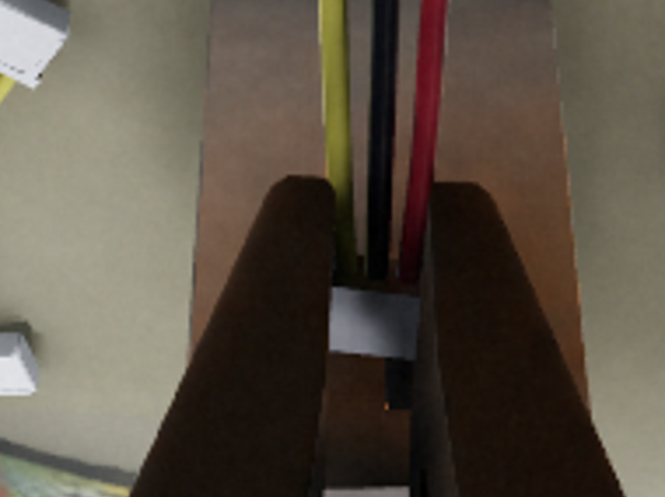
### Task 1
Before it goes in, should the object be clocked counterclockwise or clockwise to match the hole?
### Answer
counterclockwise
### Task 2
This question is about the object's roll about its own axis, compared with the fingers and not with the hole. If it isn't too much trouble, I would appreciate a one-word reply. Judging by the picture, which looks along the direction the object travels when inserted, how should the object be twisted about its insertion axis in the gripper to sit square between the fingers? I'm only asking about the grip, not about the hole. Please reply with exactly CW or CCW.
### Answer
CCW
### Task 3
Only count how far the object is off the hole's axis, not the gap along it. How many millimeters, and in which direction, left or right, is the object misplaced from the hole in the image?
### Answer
5 mm, left
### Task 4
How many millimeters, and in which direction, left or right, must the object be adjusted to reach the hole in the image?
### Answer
5 mm, right
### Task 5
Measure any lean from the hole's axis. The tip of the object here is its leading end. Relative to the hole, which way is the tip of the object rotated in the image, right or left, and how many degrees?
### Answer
Left, 4 degrees
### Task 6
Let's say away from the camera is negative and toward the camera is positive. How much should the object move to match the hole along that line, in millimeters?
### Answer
-1 mm
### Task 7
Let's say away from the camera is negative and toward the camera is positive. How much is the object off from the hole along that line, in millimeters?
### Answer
+1 mm
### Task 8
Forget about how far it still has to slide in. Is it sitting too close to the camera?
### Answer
Yes
